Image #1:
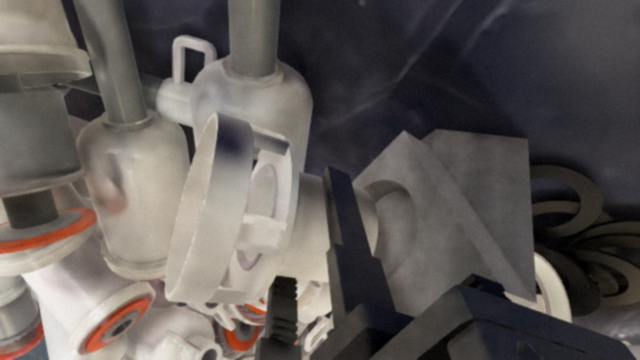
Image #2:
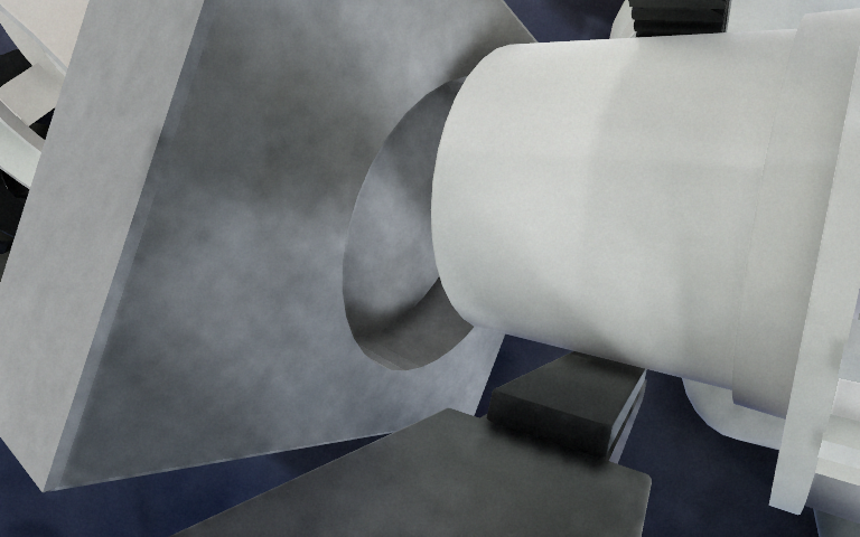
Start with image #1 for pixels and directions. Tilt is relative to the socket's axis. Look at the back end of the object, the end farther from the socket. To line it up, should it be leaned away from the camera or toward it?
Toward it
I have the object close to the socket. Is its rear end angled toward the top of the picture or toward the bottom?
Bottom
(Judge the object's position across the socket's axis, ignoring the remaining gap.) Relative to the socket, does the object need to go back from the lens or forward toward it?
Forward toward the lens, 9 mm.
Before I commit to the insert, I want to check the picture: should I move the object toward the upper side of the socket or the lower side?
Move it toward the upper side in the picture.
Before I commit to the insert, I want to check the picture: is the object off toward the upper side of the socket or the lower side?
It's off toward the lower side in the picture.
